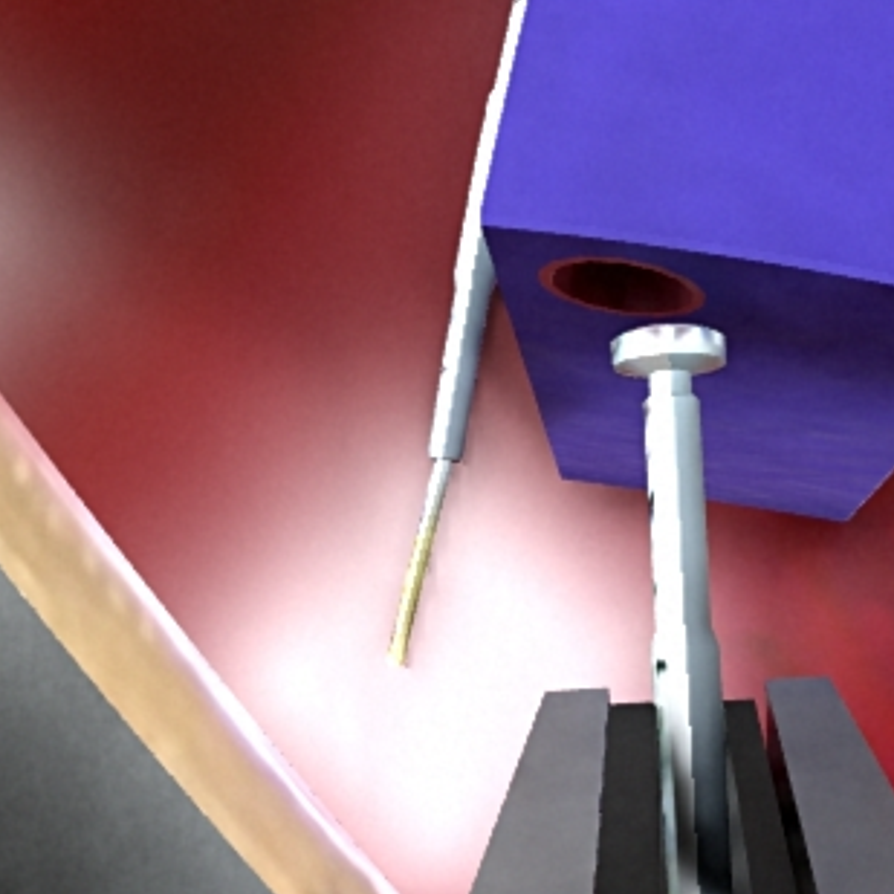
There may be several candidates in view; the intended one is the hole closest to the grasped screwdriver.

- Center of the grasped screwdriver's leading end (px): (667, 334)
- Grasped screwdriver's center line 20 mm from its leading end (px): (683, 648)
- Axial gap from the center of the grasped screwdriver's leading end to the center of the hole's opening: 3 mm
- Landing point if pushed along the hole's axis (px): (674, 296)
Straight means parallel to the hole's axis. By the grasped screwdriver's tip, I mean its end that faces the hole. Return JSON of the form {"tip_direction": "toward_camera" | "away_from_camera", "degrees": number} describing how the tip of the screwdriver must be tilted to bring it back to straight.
{"tip_direction": "away_from_camera", "degrees": 3}
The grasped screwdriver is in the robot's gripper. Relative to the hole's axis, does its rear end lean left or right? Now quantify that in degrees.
12° right
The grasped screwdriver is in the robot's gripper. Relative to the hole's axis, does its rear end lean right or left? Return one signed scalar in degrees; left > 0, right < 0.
-12
